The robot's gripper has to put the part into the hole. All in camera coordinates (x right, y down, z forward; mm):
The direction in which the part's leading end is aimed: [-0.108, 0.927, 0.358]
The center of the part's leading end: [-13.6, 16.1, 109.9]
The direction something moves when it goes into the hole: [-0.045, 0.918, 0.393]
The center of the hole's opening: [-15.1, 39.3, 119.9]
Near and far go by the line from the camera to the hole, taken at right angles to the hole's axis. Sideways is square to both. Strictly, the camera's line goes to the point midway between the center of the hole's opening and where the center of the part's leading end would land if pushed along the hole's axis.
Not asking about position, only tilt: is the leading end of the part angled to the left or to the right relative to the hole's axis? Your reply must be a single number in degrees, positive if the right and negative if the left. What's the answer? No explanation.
-4

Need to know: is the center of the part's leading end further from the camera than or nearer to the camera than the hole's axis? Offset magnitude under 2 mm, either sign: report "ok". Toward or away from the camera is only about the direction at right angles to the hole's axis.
ok

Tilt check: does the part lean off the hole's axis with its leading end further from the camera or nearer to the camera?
nearer

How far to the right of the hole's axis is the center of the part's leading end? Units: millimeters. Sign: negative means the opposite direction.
0.4
